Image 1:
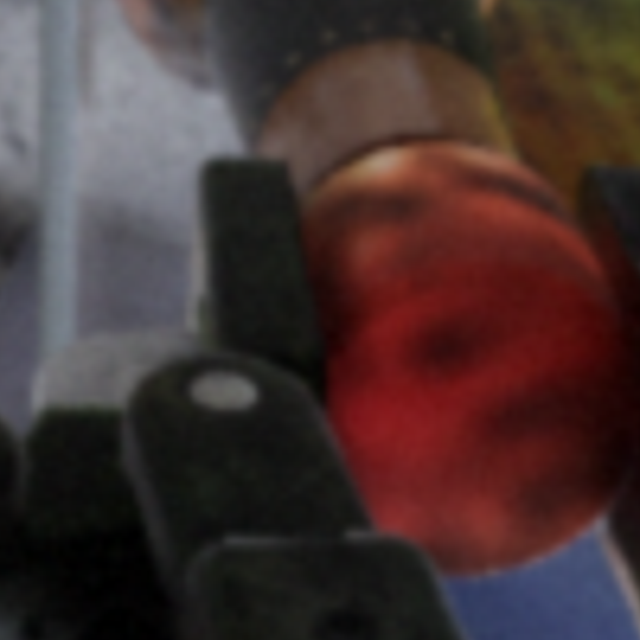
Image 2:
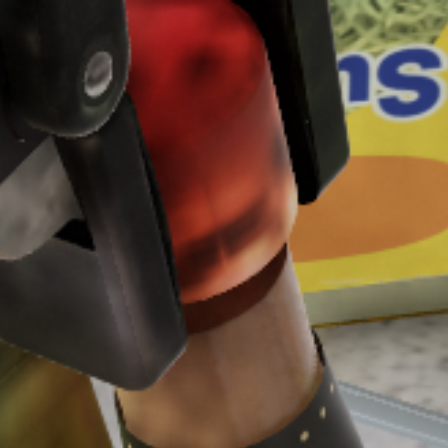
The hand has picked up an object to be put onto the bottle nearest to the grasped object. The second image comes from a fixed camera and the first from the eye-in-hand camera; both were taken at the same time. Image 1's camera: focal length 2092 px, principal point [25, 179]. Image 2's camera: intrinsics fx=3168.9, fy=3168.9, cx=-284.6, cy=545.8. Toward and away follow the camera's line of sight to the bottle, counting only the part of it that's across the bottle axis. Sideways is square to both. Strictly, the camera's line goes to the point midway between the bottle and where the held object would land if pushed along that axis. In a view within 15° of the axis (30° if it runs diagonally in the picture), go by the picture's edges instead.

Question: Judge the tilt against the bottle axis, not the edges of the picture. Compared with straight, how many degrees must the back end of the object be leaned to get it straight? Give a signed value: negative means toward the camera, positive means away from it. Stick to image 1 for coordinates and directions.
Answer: +4.0°
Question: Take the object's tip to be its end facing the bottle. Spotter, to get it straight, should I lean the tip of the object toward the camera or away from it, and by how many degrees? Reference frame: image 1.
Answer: Toward the camera, 4.0°
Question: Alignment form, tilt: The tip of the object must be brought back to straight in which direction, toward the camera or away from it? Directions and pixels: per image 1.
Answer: The tip must be brought back 4.0° toward the camera.
